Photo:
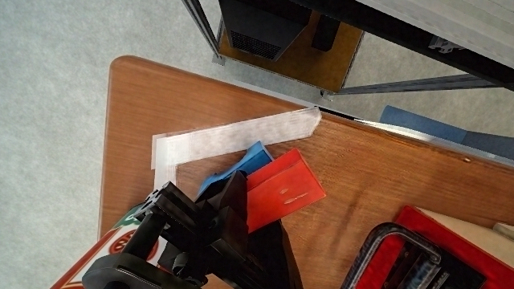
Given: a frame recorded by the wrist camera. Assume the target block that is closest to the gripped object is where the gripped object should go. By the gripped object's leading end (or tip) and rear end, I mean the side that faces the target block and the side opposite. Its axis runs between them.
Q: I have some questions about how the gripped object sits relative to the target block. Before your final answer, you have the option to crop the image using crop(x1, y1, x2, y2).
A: crop(130, 59, 360, 289)
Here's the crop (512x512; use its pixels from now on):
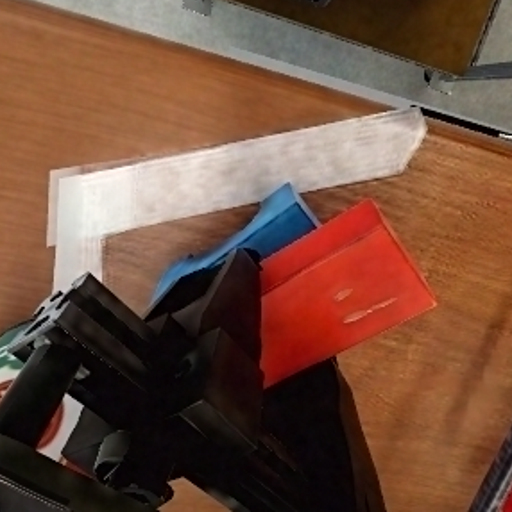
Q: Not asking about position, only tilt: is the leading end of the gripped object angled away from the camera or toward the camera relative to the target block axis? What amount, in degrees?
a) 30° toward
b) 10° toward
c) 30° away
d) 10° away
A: b
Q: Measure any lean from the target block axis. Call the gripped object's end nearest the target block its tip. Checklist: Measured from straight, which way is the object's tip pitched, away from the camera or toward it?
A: The tip is pitched 10° toward the camera.
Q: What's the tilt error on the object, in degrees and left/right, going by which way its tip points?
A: 5° right
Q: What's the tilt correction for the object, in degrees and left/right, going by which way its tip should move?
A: 5° left
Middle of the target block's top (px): (248, 290)
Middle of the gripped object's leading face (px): (263, 308)
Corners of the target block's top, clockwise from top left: (143, 311), (297, 200), (350, 269), (203, 371)
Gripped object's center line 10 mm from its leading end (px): (261, 334)
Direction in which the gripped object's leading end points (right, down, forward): [0.00, -0.42, 0.91]
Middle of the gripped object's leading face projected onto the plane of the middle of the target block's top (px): (262, 291)
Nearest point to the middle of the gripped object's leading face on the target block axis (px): (247, 307)
